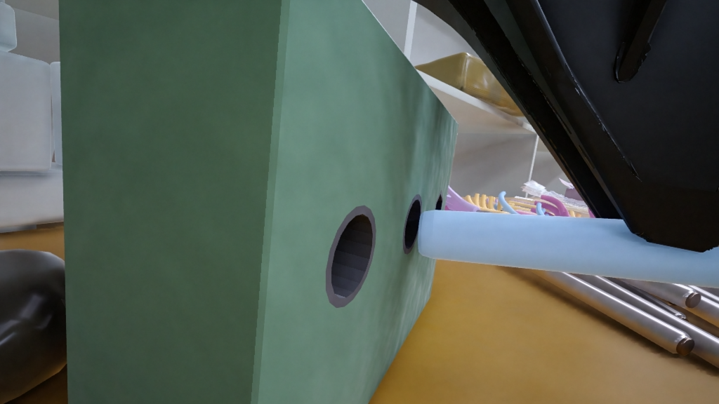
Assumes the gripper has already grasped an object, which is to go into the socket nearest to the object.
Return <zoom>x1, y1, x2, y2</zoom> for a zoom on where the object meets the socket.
<zoom>310, 30, 660, 380</zoom>
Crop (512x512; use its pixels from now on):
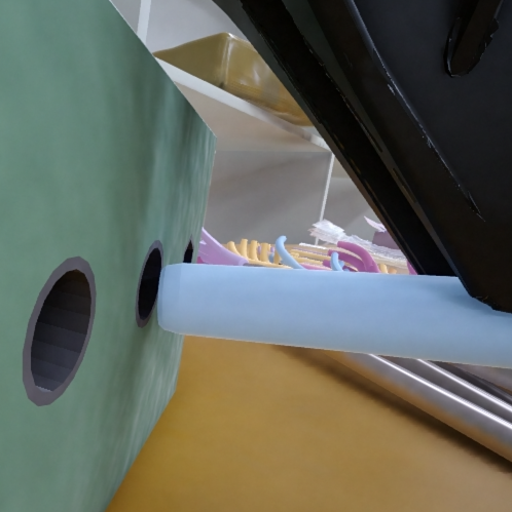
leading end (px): [160, 296]
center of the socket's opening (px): [150, 284]
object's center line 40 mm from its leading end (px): [422, 317]
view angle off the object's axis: 84°
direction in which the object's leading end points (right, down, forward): [-0.95, -0.05, 0.30]
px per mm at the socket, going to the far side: 1.3
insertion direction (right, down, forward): [-0.89, -0.17, 0.42]
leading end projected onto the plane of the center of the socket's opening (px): [148, 294]
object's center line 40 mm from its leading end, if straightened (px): [431, 355]
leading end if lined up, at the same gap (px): [162, 286]
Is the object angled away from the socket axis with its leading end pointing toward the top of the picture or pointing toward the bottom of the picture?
down
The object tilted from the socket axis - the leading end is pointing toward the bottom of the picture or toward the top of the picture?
down
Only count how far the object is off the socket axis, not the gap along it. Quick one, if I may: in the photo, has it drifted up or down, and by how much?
Down, 1.9 mm
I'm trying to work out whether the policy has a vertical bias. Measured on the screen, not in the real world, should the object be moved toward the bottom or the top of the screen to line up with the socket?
Top
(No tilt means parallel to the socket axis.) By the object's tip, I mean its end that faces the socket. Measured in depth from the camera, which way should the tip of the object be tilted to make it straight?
Away from the camera
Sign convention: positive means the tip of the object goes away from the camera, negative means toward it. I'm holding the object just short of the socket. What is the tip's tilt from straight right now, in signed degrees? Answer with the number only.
-6
